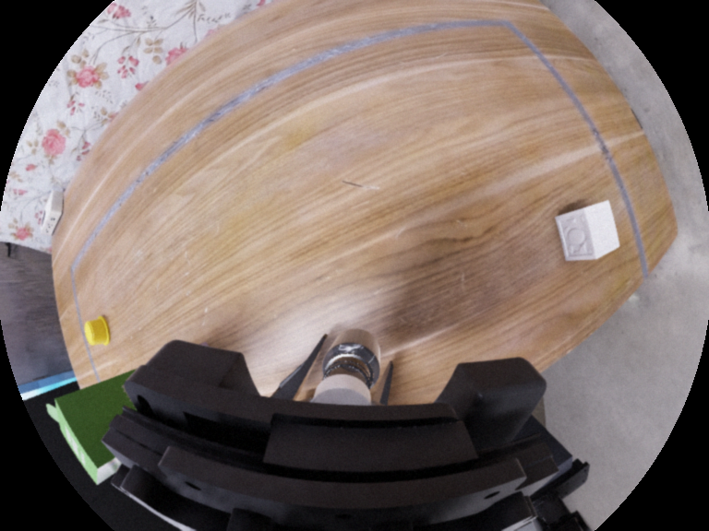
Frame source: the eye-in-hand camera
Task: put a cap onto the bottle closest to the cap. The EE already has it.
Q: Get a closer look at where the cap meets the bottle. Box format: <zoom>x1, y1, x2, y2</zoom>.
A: <zoom>290, 330, 400, 440</zoom>
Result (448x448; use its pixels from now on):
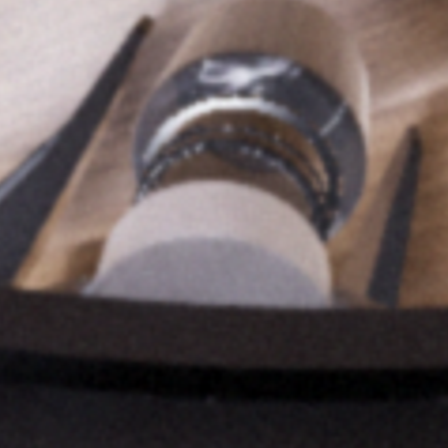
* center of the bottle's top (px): [227, 229]
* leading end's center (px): [215, 279]
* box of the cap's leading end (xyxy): [102, 180, 329, 368]
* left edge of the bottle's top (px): [132, 200]
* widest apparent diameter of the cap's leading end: 228 px
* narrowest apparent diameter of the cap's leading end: 186 px
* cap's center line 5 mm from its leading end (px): [213, 294]
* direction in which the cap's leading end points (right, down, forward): [0.01, 0.00, 1.00]
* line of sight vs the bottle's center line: 28.2°
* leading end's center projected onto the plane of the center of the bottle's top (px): [221, 258]
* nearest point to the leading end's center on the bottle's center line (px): [221, 249]

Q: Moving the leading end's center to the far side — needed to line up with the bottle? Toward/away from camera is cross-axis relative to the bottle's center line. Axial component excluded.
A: no

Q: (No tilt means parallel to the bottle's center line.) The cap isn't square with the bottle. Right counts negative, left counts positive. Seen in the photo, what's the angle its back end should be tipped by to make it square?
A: 5.4°

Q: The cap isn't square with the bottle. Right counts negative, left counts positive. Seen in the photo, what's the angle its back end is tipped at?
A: -5.4°
